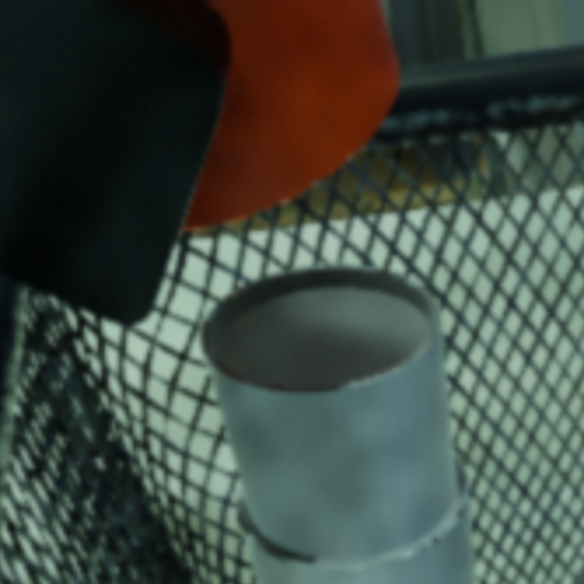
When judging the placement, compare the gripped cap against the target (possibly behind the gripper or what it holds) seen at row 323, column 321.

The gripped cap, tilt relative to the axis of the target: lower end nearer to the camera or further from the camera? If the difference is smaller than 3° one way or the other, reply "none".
further
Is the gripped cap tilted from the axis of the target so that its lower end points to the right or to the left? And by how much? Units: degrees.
right, 13°
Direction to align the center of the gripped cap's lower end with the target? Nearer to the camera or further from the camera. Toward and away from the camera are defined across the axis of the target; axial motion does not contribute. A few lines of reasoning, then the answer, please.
Lower end at (242, 124), target at (321, 323)
Gap along the axis ≈ 17.9 mm
Pushed straight on, it lands at (290, 339)
Its miss has a component of 11.4 px nearer to the camera
Scale that way ≈ 5.44 px/mm
Offset = 11.4 / 5.44 = 2.1 mm
Answer: further
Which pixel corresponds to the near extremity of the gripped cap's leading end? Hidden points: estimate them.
(263, 214)
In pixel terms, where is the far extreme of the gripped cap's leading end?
(225, 48)
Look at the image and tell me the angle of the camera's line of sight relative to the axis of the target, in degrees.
63°
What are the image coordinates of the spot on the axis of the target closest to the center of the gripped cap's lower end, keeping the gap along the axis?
(279, 109)
